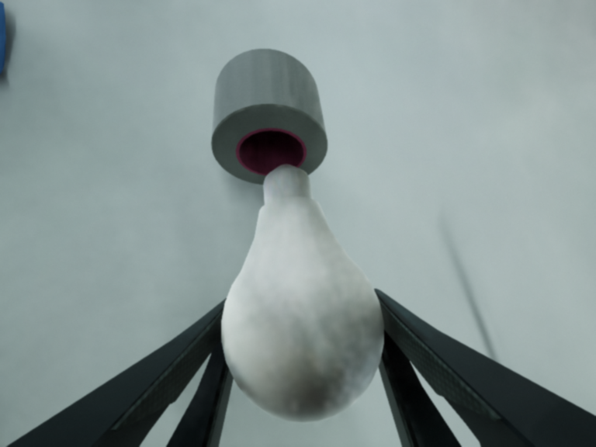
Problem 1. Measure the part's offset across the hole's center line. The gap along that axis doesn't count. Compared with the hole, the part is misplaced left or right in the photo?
Right
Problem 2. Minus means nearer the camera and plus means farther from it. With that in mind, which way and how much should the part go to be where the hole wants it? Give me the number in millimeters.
-3.5 mm
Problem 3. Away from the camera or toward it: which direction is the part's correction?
Toward the camera.
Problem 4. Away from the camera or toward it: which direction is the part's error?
Away from the camera.
